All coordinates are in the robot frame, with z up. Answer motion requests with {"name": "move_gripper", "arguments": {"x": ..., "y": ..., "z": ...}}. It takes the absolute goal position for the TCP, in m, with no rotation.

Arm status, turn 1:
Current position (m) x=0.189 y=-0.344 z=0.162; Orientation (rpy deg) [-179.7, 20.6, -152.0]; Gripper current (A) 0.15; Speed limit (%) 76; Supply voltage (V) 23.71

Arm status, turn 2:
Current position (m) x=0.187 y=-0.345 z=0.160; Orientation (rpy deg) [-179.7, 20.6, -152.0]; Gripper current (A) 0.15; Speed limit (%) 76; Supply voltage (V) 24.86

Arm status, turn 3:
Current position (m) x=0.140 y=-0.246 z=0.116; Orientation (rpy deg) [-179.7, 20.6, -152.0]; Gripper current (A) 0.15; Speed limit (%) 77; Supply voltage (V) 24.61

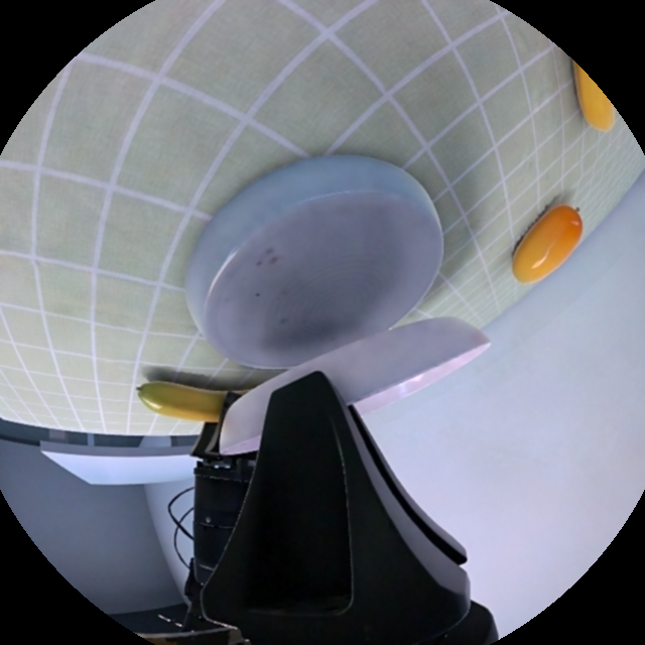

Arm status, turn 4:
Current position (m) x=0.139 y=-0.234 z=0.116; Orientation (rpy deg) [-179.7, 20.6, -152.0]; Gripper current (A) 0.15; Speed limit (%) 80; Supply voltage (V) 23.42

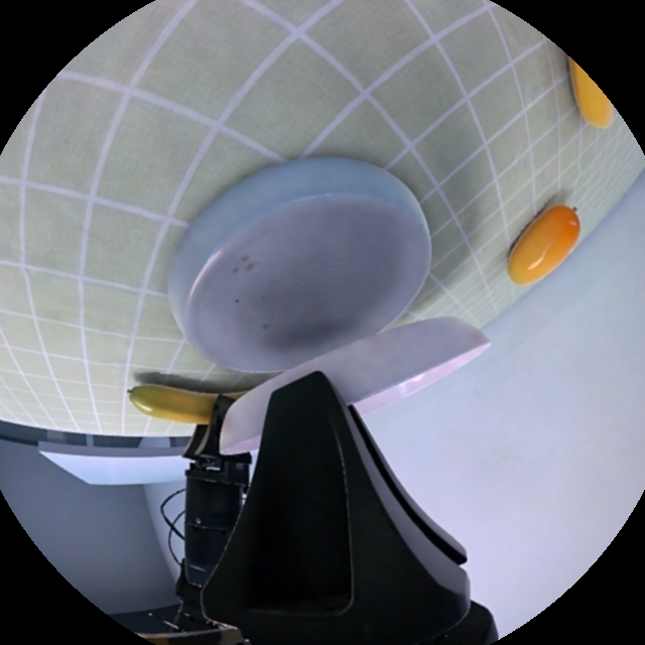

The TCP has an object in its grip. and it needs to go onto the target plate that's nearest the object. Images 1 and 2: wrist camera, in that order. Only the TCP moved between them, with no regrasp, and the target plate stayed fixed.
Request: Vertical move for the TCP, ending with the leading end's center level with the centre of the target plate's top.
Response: {"name": "move_gripper", "arguments": {"x": 0.139, "y": -0.234, "z": 0.076}}
